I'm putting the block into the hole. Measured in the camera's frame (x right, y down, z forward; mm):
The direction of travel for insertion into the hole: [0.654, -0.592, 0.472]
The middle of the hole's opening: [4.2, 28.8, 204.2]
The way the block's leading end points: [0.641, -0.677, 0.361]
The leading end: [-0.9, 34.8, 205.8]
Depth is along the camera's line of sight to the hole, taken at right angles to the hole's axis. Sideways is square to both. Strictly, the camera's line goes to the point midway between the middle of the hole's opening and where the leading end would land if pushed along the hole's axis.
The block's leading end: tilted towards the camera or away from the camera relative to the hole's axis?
towards
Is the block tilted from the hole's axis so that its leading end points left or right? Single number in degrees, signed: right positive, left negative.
-3
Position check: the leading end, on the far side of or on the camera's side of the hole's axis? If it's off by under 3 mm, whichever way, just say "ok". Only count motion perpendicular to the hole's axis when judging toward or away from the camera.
far side
